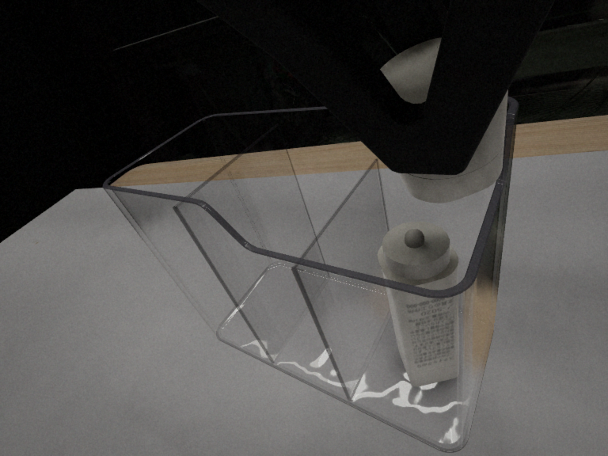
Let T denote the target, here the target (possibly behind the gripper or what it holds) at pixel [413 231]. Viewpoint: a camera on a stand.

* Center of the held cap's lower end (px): (446, 167)
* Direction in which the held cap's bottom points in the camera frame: [0.36, 0.61, 0.71]
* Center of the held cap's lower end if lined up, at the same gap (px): (407, 175)
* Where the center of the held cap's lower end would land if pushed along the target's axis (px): (448, 225)
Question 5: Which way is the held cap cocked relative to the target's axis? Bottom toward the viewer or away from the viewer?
Away
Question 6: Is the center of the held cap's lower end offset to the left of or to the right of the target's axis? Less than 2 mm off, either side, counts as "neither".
Right
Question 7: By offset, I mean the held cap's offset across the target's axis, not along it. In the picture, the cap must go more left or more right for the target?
More left
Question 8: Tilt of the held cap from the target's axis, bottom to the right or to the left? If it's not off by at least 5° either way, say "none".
none
